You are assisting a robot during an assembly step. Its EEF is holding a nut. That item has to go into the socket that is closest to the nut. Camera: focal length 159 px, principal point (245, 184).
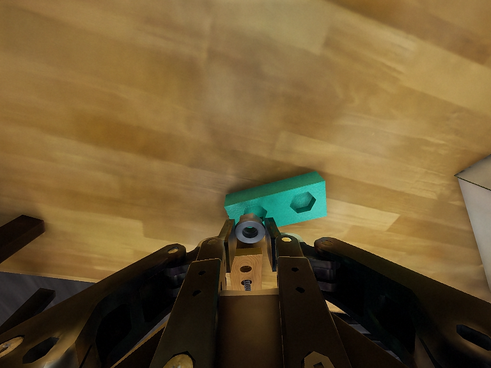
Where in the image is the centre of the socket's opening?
(254, 214)

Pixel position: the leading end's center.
(249, 222)

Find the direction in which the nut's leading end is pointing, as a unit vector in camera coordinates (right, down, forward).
[0.00, -0.48, 0.88]

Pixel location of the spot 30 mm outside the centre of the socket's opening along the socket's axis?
(257, 239)

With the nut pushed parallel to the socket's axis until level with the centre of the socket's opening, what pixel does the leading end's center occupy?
(249, 208)

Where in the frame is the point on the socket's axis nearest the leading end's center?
(256, 227)

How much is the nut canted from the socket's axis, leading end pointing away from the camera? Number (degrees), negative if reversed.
1

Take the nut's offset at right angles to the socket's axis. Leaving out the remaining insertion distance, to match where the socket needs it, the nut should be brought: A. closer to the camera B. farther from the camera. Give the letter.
B
